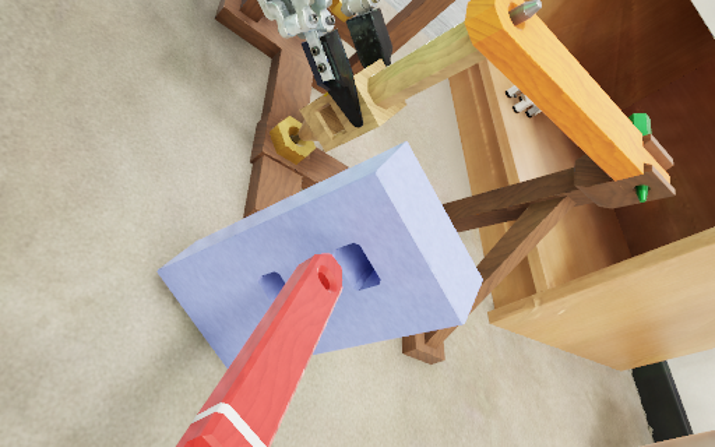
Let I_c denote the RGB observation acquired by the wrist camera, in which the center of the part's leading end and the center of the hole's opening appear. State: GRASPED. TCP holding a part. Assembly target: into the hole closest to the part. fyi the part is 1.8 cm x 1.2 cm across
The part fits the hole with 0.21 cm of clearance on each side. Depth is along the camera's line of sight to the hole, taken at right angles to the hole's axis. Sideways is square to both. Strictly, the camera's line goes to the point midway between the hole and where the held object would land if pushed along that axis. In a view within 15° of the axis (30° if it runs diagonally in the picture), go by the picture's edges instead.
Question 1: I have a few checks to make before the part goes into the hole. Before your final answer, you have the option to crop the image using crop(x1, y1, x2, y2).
crop(230, 170, 440, 380)
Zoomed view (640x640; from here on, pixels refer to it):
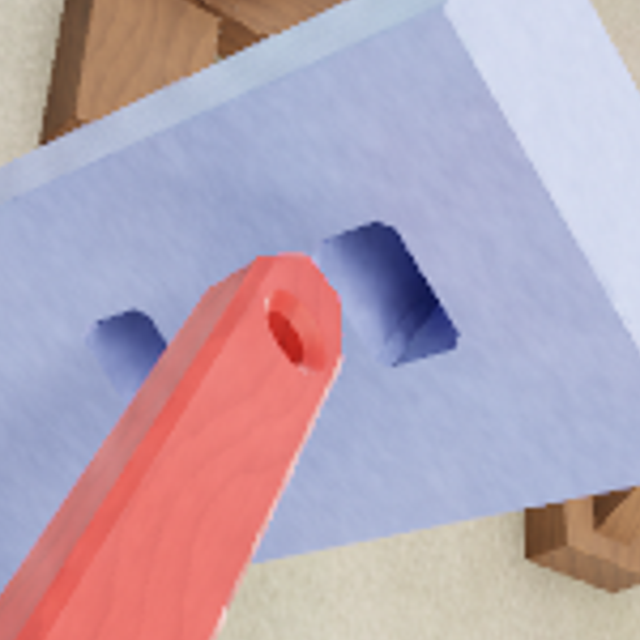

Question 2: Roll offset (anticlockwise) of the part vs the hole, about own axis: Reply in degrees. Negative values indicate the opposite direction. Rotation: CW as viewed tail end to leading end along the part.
6

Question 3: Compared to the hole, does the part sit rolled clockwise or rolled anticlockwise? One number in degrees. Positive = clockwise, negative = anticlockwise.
-6

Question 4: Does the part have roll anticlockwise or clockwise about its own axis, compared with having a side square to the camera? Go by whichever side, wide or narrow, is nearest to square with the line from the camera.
Clockwise

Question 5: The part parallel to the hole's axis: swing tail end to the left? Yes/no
Yes

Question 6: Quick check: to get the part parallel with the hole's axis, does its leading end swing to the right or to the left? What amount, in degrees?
Right, 7°

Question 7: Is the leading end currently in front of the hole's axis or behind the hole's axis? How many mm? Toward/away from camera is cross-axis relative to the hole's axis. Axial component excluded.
In front, 1 mm

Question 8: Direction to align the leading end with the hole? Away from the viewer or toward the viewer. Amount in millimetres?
Away, 1 mm

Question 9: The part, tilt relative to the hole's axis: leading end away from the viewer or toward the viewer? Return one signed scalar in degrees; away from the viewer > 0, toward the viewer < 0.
14
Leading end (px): [293, 292]
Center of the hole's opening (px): [384, 296]
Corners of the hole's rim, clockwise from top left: [303, 247], [388, 216], [466, 346], [380, 370]
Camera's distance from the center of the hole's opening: 22.4 cm
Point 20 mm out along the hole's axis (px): [320, 376]
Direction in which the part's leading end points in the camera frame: [0.20, -0.37, 0.91]
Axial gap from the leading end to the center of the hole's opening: 12 mm
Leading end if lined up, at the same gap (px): [346, 344]
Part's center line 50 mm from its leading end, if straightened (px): [84, 530]
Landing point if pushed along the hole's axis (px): [334, 246]
